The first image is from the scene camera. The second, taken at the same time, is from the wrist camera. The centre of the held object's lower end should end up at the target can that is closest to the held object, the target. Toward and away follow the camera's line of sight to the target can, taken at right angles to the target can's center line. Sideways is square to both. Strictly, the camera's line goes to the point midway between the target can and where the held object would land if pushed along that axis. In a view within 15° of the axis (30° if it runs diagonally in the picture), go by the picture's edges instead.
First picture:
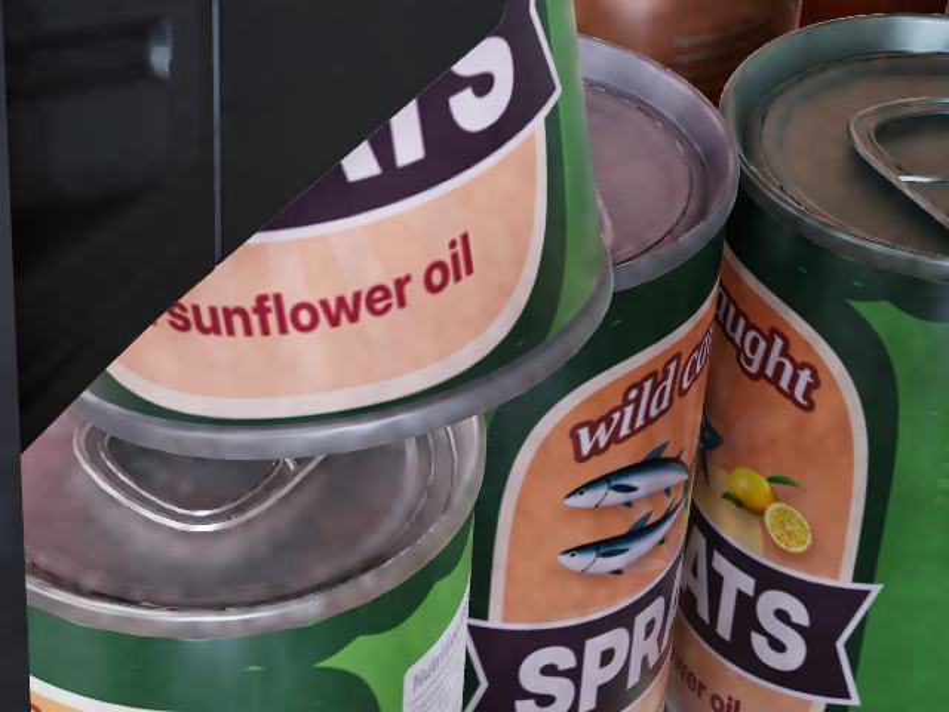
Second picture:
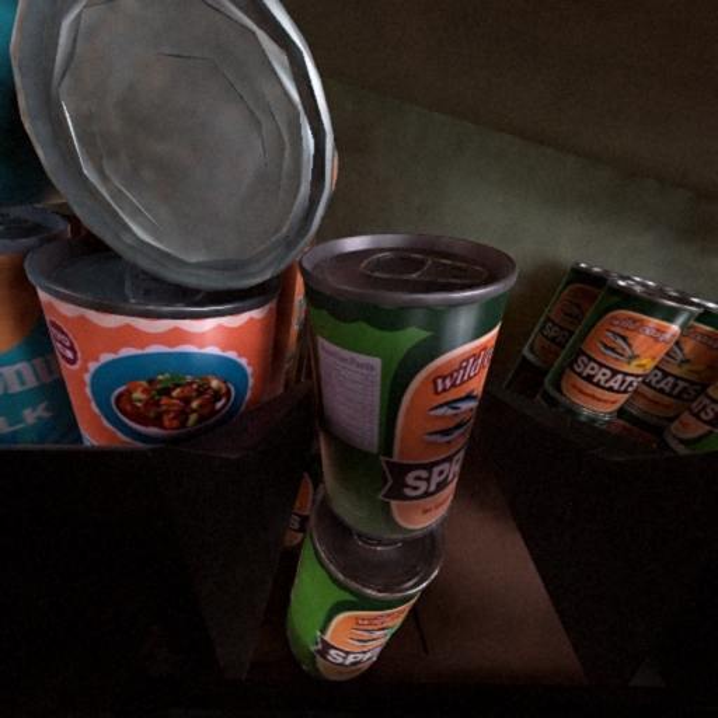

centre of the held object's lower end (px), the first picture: [330, 314]
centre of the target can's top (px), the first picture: [203, 423]
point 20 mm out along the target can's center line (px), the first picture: [200, 248]
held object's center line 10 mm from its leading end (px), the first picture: [313, 218]
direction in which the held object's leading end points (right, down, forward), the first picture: [0.13, 0.87, 0.47]
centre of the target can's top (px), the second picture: [379, 516]
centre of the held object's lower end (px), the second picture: [387, 474]
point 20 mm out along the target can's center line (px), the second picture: [393, 483]
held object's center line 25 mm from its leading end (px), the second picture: [391, 432]
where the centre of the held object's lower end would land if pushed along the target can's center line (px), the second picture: [382, 488]
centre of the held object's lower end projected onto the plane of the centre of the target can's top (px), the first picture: [328, 389]
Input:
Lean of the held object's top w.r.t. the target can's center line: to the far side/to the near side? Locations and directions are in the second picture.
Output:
near side
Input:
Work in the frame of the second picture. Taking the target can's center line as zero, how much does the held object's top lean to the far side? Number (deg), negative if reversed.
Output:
-8
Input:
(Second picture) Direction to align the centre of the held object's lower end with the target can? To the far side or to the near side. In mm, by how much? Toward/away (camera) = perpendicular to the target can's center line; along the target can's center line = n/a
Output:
12.6 mm to the near side
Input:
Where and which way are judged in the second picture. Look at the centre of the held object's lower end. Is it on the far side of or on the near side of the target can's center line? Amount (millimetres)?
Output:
12.6 mm to the far side
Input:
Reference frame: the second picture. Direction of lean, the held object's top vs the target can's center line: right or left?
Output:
left
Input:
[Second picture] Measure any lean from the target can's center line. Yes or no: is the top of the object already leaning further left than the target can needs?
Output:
yes
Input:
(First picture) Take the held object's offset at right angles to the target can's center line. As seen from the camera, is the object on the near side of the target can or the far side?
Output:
far
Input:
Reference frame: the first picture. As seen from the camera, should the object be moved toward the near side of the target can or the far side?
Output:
near
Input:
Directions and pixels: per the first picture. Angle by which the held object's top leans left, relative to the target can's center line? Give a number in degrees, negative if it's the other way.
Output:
10
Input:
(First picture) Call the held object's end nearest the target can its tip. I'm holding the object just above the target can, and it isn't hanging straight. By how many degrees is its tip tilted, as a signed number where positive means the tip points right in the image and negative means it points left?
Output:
10°
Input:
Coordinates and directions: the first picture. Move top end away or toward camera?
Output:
toward
